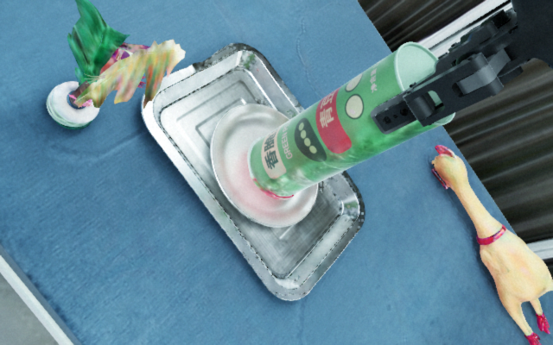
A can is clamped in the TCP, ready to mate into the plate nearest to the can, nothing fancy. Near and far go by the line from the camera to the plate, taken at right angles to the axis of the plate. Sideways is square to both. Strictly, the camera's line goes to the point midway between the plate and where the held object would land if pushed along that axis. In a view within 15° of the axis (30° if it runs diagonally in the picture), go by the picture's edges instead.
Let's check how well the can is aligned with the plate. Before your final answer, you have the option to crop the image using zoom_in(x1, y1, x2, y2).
zoom_in(120, 60, 370, 310)
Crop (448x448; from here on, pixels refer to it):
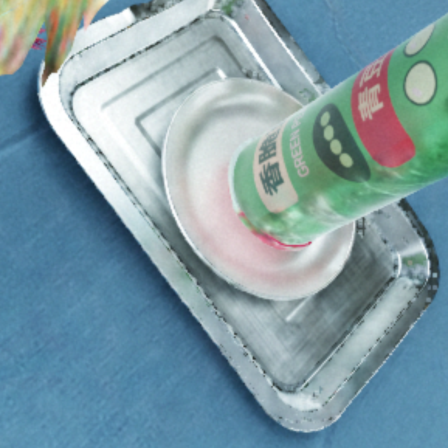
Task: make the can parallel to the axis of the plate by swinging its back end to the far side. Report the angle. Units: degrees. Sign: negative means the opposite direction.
0
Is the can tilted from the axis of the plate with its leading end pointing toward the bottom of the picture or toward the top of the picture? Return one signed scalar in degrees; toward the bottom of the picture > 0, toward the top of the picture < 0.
0
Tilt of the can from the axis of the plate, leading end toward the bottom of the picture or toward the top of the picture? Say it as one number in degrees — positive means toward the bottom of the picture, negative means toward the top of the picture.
0
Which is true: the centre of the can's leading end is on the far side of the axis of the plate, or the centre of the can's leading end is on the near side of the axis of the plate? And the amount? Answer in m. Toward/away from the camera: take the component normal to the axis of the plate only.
far side, 0.0007 m
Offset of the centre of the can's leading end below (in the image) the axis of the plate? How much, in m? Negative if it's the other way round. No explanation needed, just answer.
0.0076
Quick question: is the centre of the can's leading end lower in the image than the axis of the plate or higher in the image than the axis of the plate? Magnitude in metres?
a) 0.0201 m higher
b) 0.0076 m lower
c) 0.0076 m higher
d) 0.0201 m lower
b
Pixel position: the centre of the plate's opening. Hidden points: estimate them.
(266, 184)
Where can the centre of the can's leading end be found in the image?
(277, 193)
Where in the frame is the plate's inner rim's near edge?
(186, 230)
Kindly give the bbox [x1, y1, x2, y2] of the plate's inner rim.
[166, 80, 353, 294]
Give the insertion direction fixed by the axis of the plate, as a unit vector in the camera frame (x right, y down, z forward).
[-0.58, 0.33, 0.74]
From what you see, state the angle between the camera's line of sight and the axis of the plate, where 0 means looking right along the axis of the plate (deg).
42°
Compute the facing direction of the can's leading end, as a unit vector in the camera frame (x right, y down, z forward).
[-0.59, 0.32, 0.74]
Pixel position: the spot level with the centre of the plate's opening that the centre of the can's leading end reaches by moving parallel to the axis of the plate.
(273, 195)
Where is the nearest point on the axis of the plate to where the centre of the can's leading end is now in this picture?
(269, 182)
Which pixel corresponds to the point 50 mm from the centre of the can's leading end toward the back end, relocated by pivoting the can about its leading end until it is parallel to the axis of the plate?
(330, 163)
